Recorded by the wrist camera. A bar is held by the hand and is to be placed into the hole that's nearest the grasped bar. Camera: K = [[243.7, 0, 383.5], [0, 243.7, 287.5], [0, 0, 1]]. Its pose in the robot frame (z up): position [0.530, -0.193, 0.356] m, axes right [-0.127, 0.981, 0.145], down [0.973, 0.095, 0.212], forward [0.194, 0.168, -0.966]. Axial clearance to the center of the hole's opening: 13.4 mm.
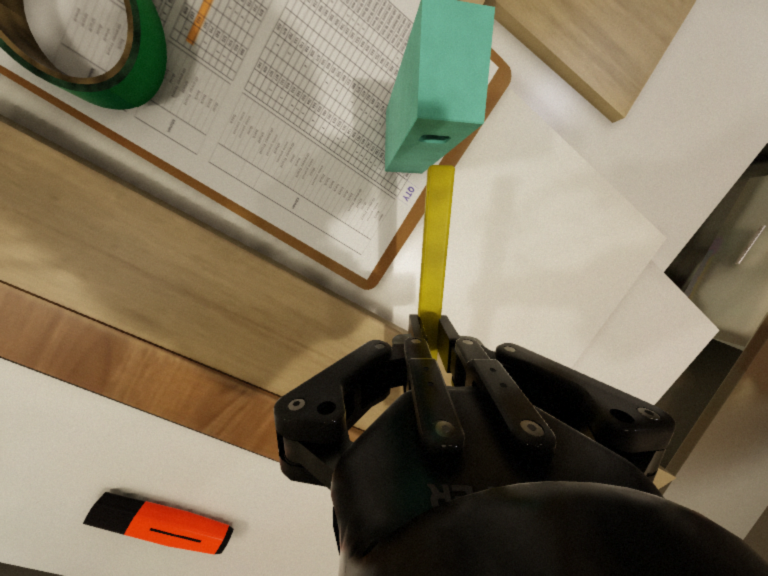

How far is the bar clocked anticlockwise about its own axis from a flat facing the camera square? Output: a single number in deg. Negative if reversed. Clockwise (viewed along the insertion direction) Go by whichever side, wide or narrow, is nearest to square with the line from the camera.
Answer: -10
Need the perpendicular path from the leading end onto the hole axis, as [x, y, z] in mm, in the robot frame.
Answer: [0.5, -5.0, 0.1]
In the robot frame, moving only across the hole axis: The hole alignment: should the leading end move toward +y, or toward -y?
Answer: -y
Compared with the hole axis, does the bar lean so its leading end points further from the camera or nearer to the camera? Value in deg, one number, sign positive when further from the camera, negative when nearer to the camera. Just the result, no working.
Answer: -3
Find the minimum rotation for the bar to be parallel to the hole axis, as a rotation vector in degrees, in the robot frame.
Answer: [0, -3, 0]
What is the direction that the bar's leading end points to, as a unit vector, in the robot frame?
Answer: [-0.99, -0.11, 0.06]
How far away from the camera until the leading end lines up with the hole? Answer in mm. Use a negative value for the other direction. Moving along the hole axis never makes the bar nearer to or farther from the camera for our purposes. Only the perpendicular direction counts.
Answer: -1.8
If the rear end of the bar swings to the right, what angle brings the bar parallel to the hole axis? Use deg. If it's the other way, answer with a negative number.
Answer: 1
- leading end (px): (441, 165)
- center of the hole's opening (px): (434, 139)
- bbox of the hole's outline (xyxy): [417, 134, 452, 143]
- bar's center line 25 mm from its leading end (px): (437, 211)
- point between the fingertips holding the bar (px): (427, 328)
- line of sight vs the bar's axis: 79°
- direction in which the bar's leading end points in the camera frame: [0.02, -0.96, -0.27]
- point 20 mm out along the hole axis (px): (432, 177)
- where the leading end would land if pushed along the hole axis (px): (442, 140)
